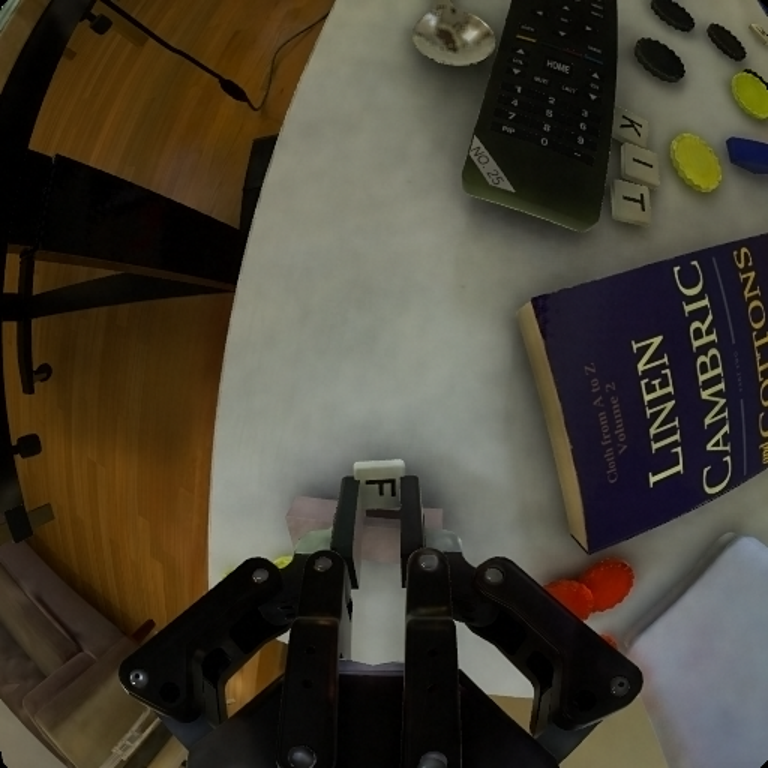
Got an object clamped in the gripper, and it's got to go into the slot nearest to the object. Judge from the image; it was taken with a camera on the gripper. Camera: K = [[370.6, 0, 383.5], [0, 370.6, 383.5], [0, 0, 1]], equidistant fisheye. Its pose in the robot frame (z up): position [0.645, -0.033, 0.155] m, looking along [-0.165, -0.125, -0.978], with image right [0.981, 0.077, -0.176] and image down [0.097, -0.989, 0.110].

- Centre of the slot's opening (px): (387, 514)
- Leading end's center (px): (380, 506)
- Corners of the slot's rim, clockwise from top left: (365, 507), (411, 511), (409, 520), (362, 516)
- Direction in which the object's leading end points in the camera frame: [0.03, 0.97, 0.23]
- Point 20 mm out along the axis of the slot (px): (385, 476)
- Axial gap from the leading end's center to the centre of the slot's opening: 9.4 mm
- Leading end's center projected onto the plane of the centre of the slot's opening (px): (381, 523)

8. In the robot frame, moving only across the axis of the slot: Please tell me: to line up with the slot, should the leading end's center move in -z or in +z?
-z

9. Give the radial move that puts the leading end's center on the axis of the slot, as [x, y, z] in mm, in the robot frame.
[1.1, 1.7, -6.0]

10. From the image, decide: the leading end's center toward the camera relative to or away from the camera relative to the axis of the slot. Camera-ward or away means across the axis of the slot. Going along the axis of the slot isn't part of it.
Toward

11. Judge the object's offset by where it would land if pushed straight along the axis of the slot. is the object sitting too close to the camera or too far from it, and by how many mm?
too close to the camera, 5.9 mm

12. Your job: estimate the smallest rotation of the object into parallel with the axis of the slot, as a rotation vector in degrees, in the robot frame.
[8, 1, -1]

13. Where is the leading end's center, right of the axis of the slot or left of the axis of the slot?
Left

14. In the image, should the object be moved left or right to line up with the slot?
Right

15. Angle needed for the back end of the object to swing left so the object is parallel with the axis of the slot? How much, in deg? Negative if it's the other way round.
1

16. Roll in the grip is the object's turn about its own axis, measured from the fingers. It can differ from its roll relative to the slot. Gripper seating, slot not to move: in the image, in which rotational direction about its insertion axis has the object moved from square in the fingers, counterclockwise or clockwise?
Counterclockwise

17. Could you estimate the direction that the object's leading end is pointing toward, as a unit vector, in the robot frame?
[0.08, -0.99, -0.13]

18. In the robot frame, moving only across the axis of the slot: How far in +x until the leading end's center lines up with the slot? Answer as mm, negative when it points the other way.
1.1

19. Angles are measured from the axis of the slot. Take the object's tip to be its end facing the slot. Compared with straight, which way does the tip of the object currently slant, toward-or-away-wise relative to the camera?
Toward the camera

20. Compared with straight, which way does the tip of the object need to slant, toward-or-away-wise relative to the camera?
Away from the camera

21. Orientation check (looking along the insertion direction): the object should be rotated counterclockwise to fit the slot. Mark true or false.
False

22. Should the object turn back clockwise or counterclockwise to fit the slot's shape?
clockwise
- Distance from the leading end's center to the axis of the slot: 6.4 mm
